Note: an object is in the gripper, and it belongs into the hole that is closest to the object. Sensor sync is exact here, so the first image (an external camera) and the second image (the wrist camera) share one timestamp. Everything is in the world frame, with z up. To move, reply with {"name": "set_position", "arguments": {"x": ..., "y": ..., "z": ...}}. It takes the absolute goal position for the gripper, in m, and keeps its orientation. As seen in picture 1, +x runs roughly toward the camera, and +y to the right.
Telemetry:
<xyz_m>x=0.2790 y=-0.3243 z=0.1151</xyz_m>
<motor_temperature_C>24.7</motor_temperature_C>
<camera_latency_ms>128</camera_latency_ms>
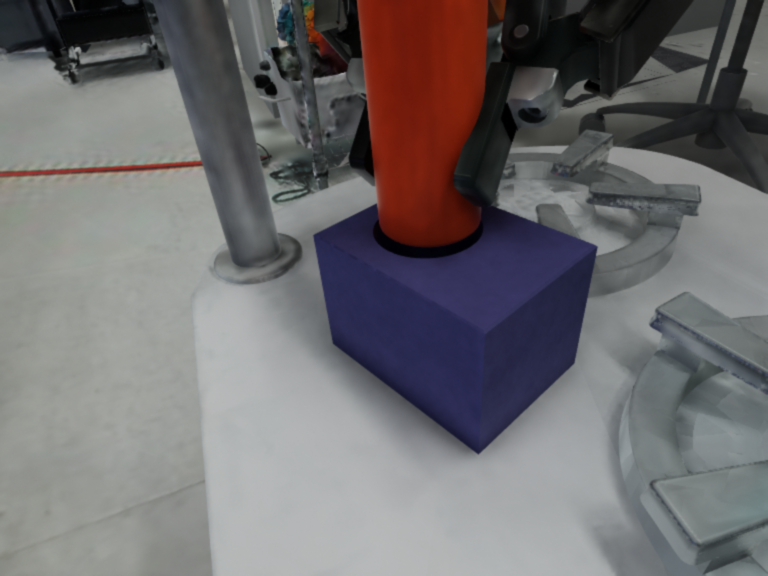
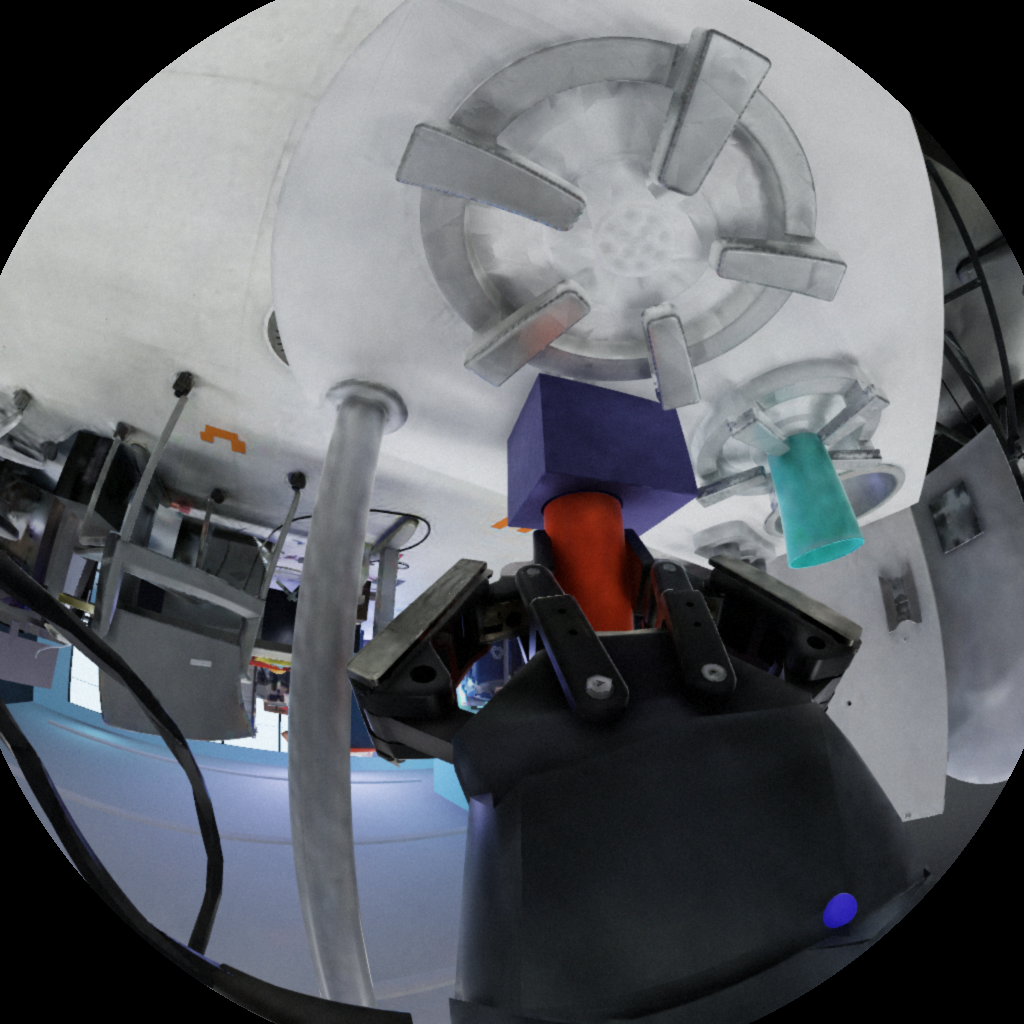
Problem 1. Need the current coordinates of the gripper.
x=0.2790 y=-0.3243 z=0.1151

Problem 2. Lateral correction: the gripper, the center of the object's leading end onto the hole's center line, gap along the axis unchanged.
{"name": "set_position", "arguments": {"x": 0.2815, "y": -0.3253, "z": 0.1151}}
